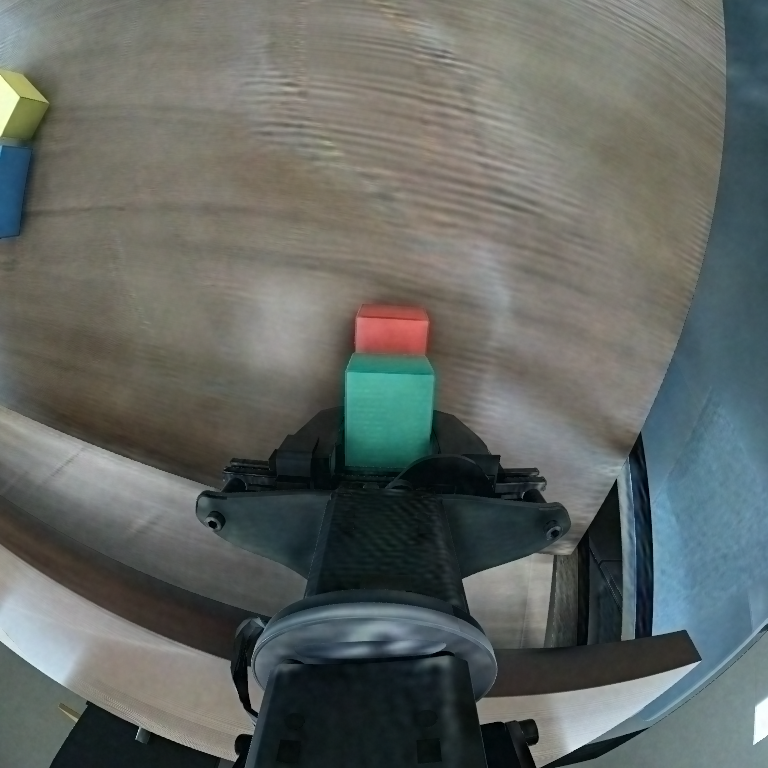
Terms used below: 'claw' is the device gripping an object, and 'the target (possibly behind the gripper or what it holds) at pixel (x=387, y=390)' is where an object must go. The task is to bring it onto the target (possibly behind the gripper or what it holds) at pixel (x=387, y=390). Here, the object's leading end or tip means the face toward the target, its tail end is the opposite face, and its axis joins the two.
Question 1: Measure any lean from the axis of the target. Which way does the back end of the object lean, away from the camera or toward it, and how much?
Toward the camera, 5 degrees.
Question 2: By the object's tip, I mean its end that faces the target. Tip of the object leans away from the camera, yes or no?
Yes
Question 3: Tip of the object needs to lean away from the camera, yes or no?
No
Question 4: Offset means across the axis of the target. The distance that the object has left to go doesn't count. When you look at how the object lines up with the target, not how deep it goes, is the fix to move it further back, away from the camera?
No
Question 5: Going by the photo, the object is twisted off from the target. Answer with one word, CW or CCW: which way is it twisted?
CCW
